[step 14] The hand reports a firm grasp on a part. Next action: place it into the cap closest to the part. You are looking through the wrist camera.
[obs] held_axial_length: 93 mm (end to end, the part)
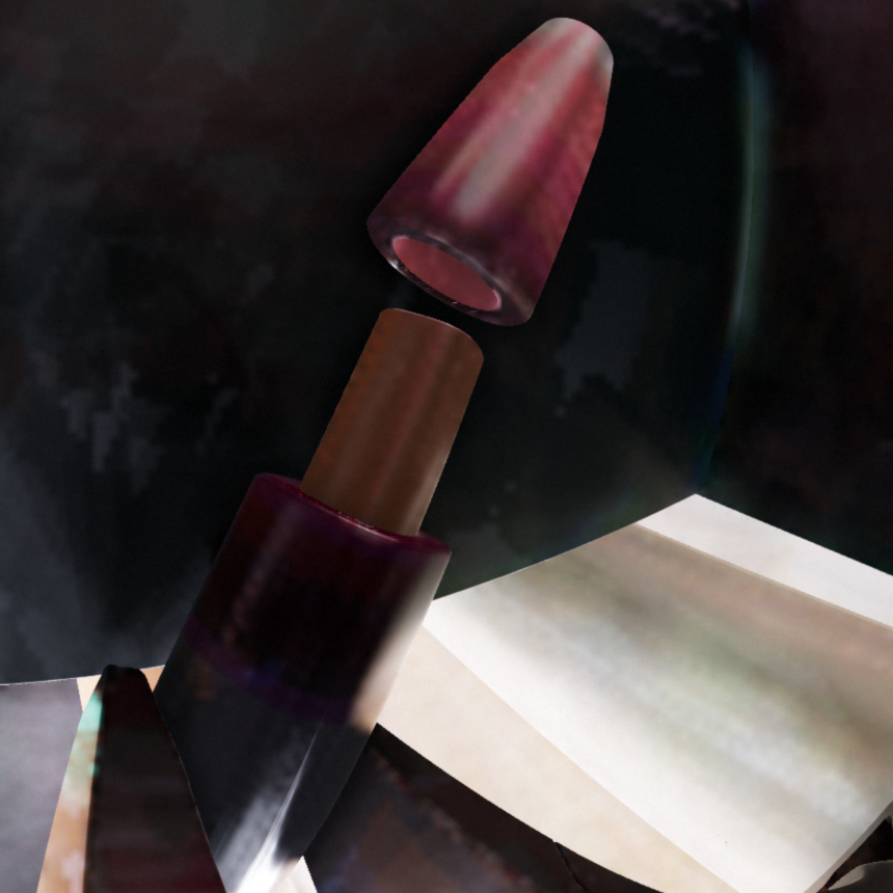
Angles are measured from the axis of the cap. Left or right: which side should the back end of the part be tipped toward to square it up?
Left
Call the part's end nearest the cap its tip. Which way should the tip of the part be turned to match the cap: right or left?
Right
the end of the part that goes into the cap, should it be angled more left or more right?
right
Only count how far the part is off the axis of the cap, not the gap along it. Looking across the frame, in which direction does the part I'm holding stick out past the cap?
To the right.
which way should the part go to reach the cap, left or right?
left
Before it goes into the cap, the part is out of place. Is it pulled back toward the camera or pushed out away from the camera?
Pushed out
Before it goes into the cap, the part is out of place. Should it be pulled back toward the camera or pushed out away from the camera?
Pulled back
